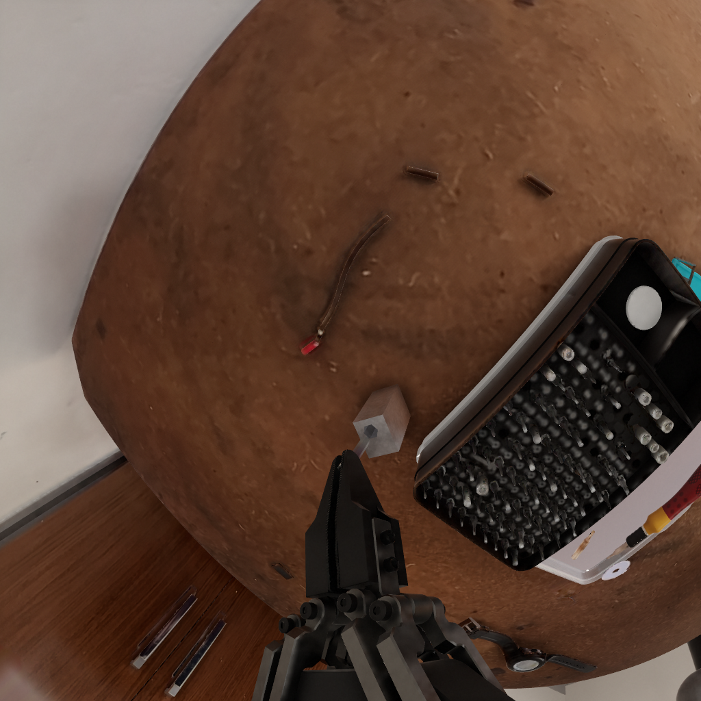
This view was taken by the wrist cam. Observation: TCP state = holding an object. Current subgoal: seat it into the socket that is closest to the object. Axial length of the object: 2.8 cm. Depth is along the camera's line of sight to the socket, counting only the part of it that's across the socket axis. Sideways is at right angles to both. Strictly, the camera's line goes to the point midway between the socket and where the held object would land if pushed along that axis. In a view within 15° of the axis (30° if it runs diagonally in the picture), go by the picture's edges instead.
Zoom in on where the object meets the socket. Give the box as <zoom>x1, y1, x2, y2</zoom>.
<zoom>310, 400, 410, 500</zoom>
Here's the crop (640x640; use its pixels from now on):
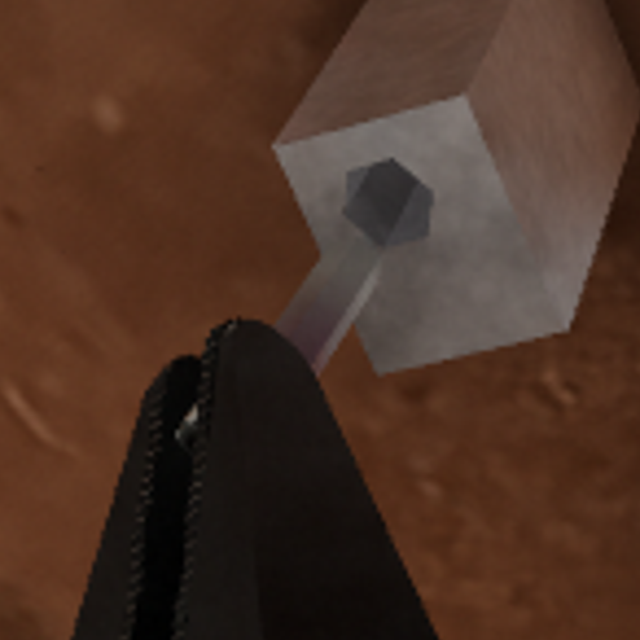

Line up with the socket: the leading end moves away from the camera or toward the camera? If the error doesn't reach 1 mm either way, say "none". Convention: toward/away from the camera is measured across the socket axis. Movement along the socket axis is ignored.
Toward

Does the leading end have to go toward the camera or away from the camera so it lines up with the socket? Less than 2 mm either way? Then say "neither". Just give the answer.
Toward

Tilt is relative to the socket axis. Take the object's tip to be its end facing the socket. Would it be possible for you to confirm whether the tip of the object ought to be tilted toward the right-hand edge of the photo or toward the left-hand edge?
It ought to be tilted toward the left-hand edge.

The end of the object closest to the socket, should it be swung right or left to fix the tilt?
It should be swung left.

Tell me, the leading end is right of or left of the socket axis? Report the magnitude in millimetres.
Left, 0.2 mm

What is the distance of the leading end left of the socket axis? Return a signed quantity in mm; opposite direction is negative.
0.2
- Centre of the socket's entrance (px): (388, 203)
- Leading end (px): (354, 262)
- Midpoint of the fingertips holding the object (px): (226, 317)
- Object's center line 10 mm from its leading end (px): (312, 325)
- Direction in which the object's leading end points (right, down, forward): [0.34, -0.23, 0.91]
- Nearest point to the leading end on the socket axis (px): (378, 222)
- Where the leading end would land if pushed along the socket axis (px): (364, 243)
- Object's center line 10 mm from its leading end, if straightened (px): (319, 328)
